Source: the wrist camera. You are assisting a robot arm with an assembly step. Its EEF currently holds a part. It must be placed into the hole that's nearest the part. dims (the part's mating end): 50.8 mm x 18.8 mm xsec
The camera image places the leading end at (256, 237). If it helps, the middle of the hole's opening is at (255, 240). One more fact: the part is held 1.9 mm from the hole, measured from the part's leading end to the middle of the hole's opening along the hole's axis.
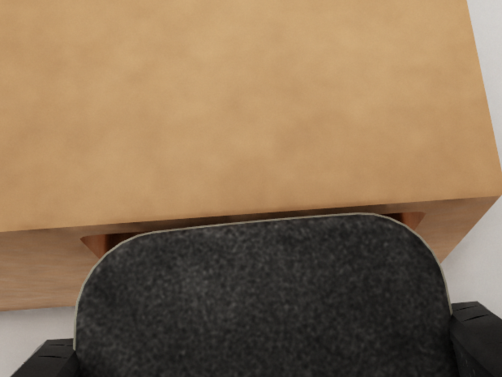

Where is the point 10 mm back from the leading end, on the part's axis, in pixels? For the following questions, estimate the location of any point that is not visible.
(262, 304)
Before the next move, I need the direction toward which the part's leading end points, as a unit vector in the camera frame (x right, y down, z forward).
[-0.10, -0.87, 0.49]
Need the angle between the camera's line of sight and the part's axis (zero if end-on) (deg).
73
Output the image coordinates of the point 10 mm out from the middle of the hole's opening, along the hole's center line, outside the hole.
(259, 303)
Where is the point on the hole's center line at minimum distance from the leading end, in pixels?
(256, 251)
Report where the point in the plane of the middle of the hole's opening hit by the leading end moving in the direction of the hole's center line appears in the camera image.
(256, 225)
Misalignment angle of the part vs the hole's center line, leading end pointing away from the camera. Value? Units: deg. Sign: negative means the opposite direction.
4
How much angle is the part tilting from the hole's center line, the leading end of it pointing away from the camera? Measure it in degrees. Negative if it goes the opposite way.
4
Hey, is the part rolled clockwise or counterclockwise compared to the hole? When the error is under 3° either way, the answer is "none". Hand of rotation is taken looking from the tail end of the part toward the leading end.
none
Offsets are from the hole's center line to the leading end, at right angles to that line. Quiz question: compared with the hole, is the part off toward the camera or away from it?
Toward it
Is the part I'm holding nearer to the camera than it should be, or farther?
It's nearer than it should be.
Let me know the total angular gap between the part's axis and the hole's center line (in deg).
4
